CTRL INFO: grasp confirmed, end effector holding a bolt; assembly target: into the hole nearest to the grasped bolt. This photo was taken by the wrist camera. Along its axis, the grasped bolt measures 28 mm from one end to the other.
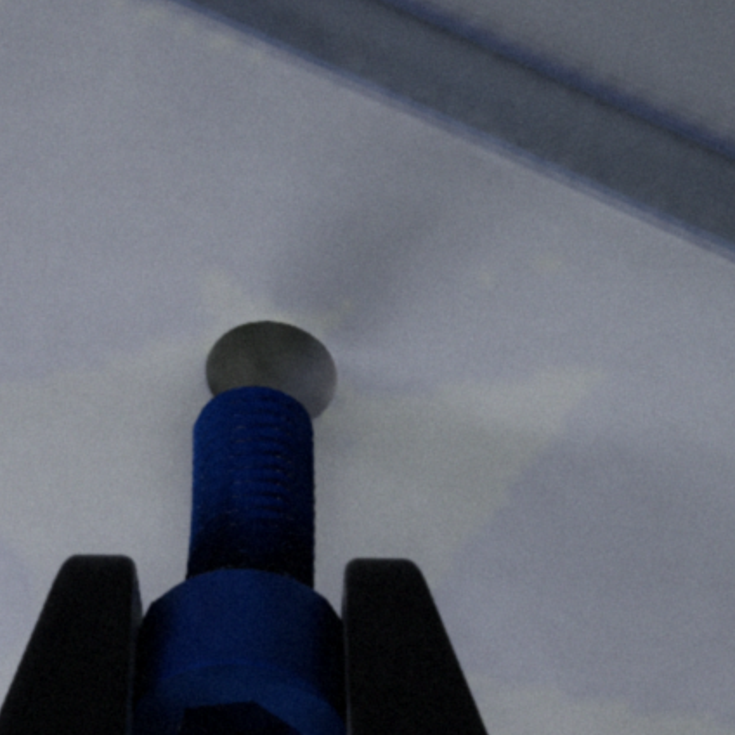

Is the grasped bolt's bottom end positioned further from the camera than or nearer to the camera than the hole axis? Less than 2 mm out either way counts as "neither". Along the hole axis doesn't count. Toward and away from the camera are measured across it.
neither
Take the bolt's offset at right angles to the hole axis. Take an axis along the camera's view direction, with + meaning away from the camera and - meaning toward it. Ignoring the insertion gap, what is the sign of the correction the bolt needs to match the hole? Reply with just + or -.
+
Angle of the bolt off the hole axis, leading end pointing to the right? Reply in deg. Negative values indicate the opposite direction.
-5.6
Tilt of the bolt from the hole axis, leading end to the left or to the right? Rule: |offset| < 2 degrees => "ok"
Left
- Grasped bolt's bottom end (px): (253, 427)
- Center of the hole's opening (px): (271, 376)
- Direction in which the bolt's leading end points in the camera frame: [0.12, -0.56, 0.82]
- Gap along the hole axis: 6.8 mm
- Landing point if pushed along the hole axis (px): (265, 368)
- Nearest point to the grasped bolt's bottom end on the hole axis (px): (259, 436)
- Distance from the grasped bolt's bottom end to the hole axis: 0.8 mm
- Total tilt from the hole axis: 5.6 degrees
